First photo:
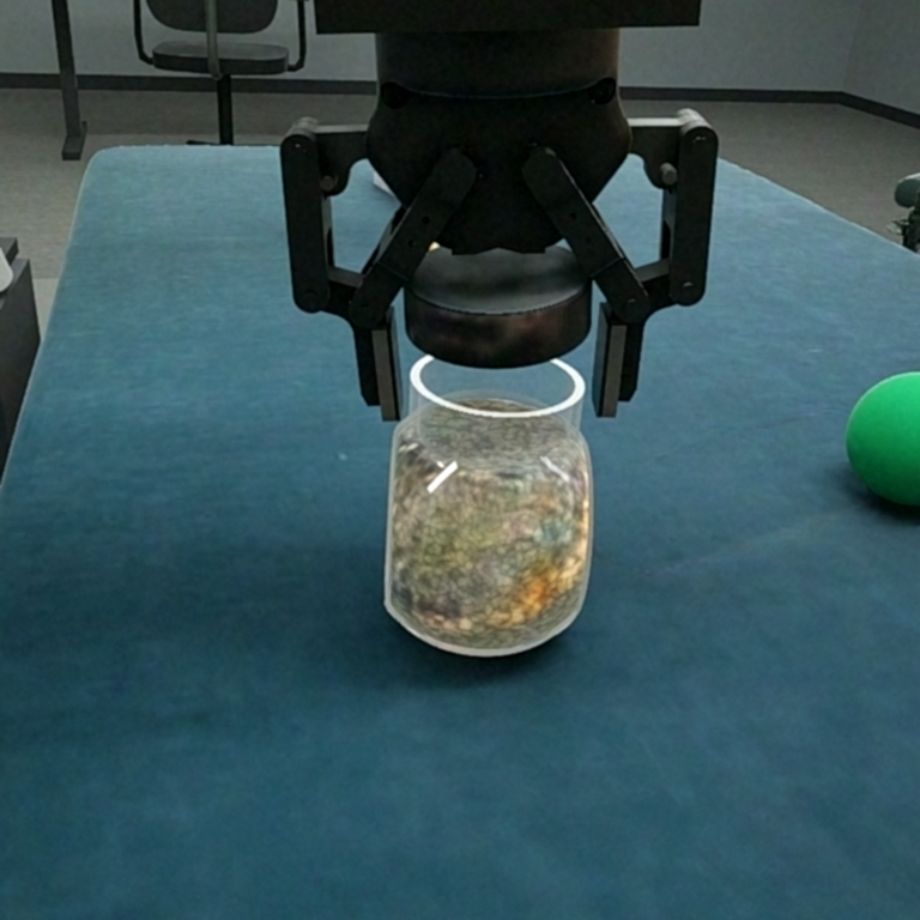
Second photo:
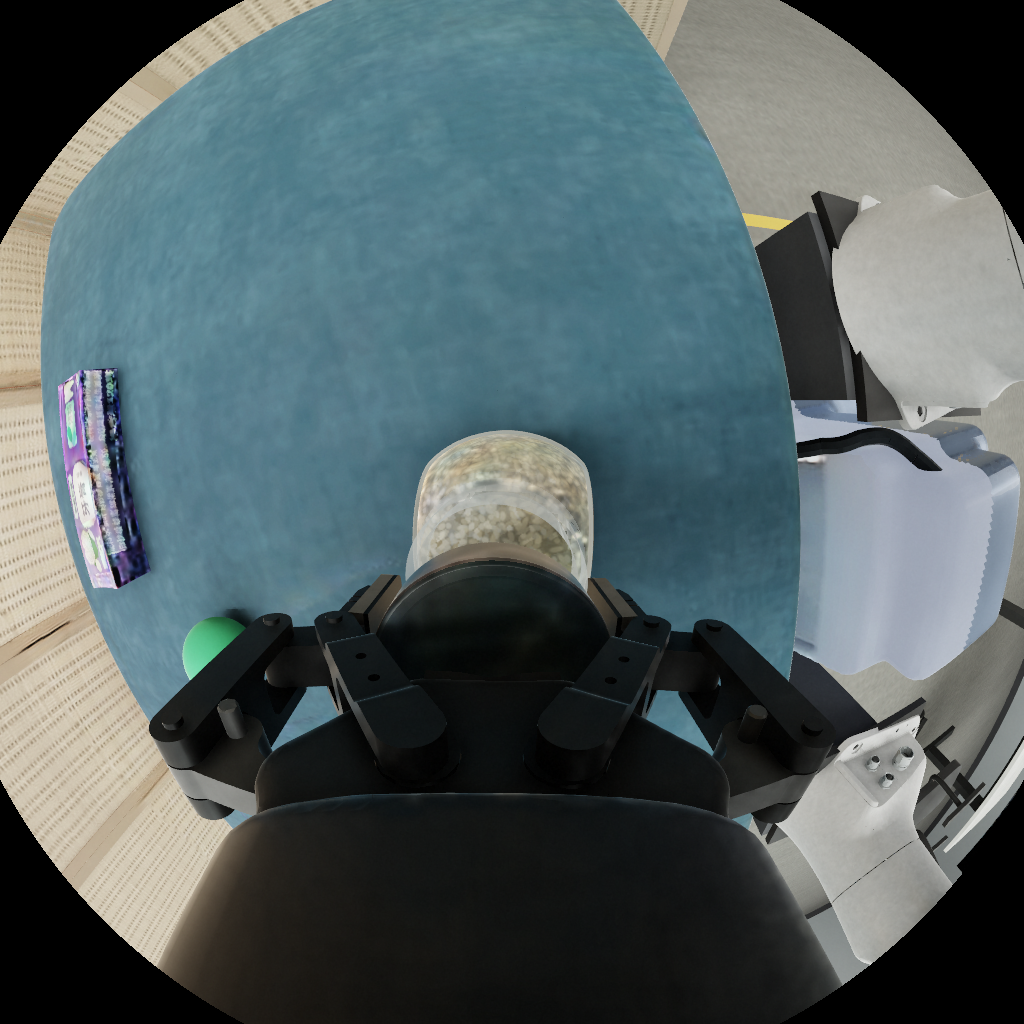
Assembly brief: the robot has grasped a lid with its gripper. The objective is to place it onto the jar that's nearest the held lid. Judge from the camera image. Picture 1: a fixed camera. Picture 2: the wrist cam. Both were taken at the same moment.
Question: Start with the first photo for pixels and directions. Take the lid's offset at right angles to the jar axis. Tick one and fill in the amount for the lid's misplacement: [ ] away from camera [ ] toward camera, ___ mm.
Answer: Away from camera, 13.7 mm
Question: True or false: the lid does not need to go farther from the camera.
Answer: True
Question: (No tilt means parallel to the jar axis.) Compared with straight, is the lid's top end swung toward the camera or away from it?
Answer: The top end is swung toward the camera.
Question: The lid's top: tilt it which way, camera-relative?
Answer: Away from the camera.
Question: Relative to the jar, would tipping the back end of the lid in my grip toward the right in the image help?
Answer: Yes
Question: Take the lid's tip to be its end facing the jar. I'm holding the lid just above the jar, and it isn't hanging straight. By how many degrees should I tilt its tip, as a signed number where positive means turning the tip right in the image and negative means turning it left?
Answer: -5°
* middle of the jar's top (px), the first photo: (497, 378)
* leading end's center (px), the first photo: (497, 324)
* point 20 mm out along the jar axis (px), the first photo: (502, 324)
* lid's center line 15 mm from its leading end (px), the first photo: (497, 285)
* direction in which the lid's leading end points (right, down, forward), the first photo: [0.03, 0.82, 0.57]
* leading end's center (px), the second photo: (492, 646)
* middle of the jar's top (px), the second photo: (495, 585)
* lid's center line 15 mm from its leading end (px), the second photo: (493, 670)
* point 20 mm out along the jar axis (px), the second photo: (489, 614)
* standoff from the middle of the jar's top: 14.9 mm
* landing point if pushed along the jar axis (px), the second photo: (496, 622)
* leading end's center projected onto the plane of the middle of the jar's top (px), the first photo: (494, 363)
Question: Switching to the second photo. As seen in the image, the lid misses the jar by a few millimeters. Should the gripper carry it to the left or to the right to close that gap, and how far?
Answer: To the left, 2.6 mm
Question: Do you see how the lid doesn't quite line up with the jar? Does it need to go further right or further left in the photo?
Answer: It needs to go further left.
